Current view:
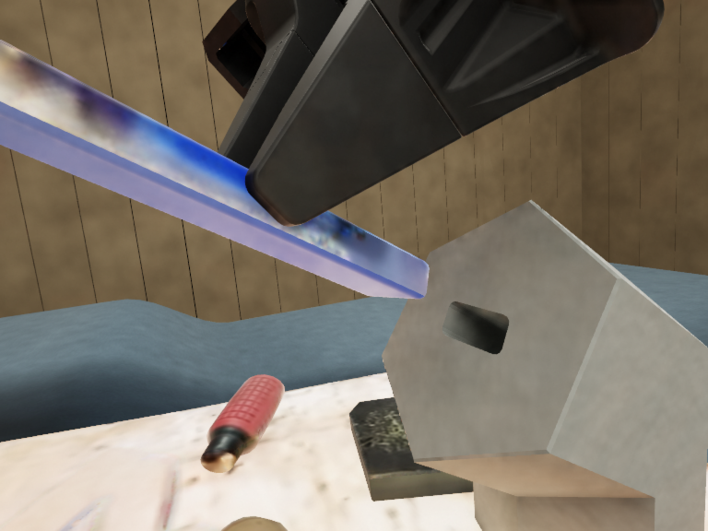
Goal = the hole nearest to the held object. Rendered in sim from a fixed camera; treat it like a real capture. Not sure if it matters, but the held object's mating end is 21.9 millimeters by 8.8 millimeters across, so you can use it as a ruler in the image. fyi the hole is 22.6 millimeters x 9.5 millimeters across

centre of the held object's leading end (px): (399, 281)
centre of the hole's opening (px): (473, 325)
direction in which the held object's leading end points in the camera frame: [0.76, 0.34, 0.56]
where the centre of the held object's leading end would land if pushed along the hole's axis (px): (466, 319)

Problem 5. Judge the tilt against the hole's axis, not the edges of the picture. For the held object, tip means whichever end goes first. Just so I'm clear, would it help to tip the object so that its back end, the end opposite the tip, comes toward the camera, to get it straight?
No

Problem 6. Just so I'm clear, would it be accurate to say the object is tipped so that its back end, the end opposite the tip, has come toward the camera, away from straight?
Yes

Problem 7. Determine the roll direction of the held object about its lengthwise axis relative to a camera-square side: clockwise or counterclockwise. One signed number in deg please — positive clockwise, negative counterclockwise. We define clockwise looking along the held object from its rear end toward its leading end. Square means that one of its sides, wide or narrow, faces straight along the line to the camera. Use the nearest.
-16

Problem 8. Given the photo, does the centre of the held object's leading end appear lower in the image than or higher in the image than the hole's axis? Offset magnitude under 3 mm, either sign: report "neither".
neither

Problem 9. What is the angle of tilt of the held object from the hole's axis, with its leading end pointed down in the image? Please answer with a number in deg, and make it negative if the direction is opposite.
-4

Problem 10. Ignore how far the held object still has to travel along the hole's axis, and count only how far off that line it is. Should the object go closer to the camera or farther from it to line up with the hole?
Closer

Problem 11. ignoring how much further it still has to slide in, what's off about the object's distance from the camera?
it's too far

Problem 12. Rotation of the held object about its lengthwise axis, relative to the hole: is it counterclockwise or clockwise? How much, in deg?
counterclockwise, 11°
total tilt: 8°
